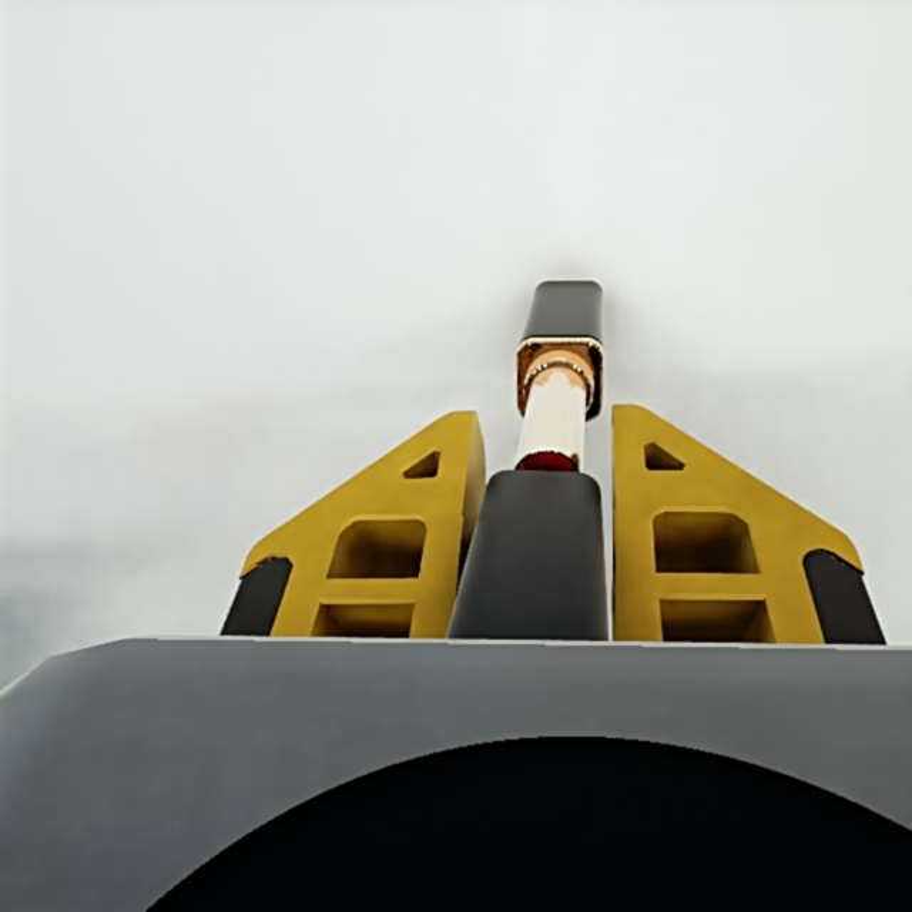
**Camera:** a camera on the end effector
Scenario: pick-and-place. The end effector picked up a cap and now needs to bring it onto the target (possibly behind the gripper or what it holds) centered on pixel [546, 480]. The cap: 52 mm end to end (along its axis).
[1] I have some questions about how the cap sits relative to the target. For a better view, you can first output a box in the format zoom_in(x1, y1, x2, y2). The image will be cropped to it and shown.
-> zoom_in(310, 390, 660, 740)
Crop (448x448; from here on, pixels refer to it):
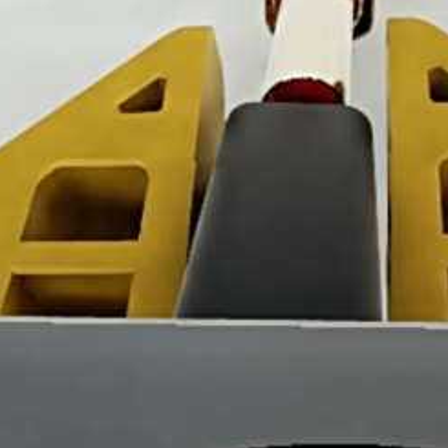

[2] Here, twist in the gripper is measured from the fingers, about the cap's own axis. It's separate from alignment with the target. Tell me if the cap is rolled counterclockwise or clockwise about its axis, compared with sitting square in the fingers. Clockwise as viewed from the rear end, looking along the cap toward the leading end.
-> clockwise

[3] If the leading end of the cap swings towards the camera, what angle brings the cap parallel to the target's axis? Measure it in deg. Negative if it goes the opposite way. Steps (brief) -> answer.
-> If it were straight, the cap would be seen about 29° from end-on
It's seen about 25° from end-on
Its rear end leans 29 - 25 = 4° closer to the camera, so its leading end points farther from the camera
Answer: +4

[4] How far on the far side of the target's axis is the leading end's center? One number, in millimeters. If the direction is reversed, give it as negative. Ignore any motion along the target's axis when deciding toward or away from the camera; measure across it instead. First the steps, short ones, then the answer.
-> Leading end at (297, 171), target at (302, 116)
Gap along the axis ≈ 3.5 mm
Pushed straight on, it lands at (299, 154)
Its miss has a component of 38.8 px farther from the camera
Scale that way ≈ 8.61 px/mm
Offset = 38.8 / 8.61 = 4.5 mm
Answer: +4.5

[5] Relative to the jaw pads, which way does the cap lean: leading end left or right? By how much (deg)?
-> 0°

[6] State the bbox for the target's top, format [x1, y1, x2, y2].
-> [257, 74, 348, 156]

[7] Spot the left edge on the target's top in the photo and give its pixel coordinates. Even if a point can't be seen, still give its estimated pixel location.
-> (257, 110)

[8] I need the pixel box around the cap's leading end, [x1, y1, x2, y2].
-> [224, 100, 374, 239]

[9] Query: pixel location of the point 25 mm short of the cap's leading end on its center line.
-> (284, 301)

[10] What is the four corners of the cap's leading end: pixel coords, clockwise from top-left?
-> (224, 100), (374, 106), (367, 239), (224, 231)

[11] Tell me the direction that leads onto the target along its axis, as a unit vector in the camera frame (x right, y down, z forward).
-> [0.15, -0.41, 0.90]

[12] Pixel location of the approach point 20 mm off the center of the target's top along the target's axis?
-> (289, 217)

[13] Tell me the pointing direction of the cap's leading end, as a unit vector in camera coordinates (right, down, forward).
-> [0.13, -0.35, 0.93]
